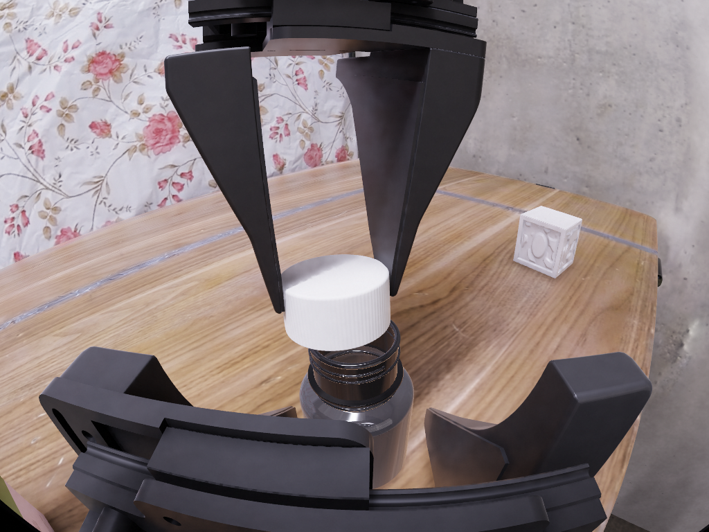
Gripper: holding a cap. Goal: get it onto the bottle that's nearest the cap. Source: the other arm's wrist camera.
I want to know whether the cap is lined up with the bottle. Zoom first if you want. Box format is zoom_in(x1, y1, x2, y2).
zoom_in(260, 180, 500, 420)
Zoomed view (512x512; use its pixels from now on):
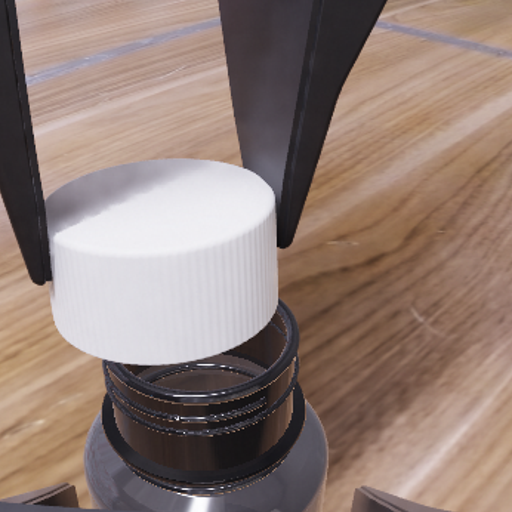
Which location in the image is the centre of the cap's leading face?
[165, 300]
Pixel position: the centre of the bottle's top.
[199, 328]
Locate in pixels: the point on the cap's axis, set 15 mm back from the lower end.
[157, 218]
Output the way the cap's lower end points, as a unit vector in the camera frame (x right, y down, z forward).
[0.06, 0.93, 0.36]
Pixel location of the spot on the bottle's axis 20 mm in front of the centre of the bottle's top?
[194, 224]
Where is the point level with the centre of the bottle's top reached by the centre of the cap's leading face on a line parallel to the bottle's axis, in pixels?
[166, 320]
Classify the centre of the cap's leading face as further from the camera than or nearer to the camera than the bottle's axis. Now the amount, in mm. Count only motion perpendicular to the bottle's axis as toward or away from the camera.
Further, 3.0 mm
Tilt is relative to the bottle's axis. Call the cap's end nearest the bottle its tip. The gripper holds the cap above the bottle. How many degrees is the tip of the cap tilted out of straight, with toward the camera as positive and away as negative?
+6°
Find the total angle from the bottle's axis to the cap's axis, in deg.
6°
